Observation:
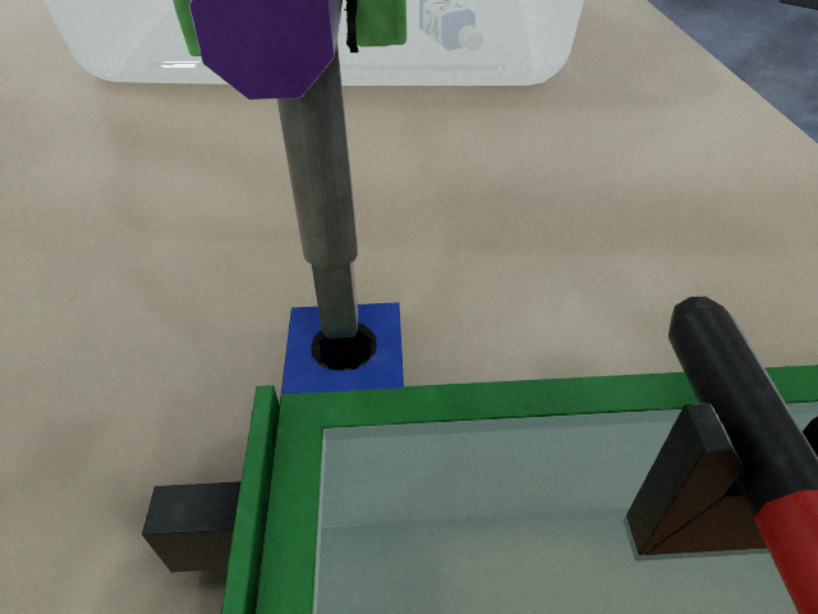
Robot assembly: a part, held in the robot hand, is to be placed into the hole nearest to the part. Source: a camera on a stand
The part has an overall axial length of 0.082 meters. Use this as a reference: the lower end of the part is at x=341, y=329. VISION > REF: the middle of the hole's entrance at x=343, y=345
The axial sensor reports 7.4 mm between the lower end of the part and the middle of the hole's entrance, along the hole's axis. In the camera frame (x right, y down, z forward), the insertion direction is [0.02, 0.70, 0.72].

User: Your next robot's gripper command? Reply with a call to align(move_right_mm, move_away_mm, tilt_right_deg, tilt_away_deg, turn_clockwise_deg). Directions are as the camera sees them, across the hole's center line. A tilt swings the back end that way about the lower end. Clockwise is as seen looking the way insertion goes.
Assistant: align(0.0, 1.7, -1, -6, 0)
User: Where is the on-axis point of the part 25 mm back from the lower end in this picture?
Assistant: x=329, y=238
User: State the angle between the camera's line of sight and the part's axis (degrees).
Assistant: 49.0
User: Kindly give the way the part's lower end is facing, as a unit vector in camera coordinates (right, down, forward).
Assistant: [0.03, 0.77, 0.63]
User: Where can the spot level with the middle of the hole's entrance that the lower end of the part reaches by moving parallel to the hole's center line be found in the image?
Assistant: x=344, y=350
